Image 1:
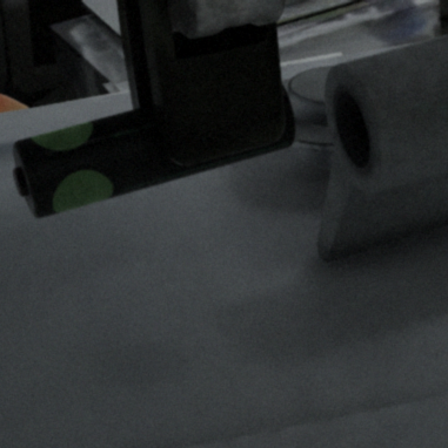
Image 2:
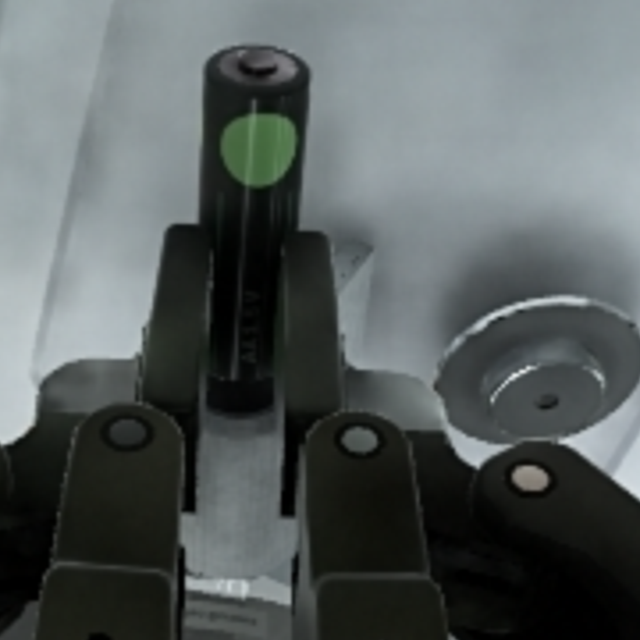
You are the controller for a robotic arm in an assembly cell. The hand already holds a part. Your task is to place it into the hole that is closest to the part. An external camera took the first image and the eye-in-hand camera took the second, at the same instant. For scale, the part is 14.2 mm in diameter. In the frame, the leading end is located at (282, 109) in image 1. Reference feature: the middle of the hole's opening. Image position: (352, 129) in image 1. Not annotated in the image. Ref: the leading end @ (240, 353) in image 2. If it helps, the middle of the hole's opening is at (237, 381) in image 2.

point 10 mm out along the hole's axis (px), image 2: (240, 336)
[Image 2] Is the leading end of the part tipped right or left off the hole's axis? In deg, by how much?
right, 0.3 degrees
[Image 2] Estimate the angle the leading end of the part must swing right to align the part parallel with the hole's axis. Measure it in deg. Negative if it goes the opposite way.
-0.3
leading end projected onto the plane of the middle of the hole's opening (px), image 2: (236, 416)
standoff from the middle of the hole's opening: 13.6 mm
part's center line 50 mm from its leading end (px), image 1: (20, 182)
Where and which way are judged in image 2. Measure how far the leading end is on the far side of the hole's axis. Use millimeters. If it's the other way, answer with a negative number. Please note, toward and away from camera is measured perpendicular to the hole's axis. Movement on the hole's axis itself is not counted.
-8.1
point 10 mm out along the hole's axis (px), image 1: (304, 143)
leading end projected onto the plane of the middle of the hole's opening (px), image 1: (349, 91)
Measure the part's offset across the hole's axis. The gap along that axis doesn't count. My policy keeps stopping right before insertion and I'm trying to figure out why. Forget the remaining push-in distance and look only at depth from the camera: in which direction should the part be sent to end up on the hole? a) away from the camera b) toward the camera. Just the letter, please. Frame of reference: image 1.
a
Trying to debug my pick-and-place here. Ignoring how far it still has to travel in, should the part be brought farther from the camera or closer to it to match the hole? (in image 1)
Farther
